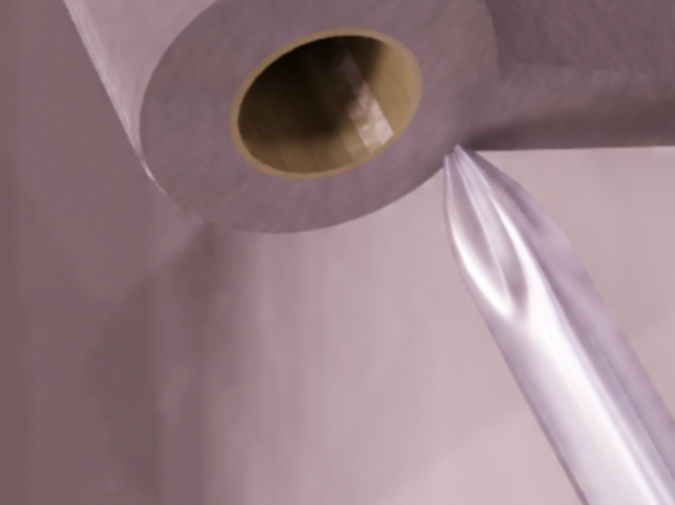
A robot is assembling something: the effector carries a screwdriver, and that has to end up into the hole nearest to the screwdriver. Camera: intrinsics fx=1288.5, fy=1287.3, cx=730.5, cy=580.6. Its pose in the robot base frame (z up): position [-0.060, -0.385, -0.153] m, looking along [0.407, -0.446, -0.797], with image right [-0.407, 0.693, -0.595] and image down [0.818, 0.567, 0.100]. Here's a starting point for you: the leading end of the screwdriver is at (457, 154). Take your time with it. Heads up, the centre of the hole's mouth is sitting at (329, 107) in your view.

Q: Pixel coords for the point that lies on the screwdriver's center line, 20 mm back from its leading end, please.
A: (632, 467)
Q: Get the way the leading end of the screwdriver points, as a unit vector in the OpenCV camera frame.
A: [-0.48, -0.85, 0.19]
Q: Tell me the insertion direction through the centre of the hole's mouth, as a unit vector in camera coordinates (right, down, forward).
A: [-0.48, -0.84, 0.25]
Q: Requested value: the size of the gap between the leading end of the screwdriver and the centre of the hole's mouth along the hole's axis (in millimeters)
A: 1 mm
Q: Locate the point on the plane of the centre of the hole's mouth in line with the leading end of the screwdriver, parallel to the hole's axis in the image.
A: (451, 143)
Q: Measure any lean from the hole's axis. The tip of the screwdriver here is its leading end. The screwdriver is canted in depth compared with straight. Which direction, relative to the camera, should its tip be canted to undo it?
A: Away from the camera
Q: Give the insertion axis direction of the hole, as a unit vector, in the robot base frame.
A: [-0.39, -0.92, 0.00]
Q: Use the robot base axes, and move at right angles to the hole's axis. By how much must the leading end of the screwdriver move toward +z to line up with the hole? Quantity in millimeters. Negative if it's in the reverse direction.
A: 8
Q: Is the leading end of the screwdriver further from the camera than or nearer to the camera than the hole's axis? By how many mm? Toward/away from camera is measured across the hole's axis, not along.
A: Further, 7 mm
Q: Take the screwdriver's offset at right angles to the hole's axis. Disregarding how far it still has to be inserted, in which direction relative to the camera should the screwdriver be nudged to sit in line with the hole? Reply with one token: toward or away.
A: toward
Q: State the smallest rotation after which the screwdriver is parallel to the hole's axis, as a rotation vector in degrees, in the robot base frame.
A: [2, -1, 2]
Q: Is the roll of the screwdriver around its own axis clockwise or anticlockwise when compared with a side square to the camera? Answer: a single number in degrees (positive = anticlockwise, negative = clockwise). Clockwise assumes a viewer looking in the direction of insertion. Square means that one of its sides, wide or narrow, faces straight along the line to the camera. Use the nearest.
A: 27
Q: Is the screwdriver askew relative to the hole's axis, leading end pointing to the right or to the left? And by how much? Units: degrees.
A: 0°
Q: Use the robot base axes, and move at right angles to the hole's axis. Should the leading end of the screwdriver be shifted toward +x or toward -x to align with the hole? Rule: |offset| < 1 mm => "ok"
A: ok
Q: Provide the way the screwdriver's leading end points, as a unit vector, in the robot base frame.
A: [-0.42, -0.90, 0.05]
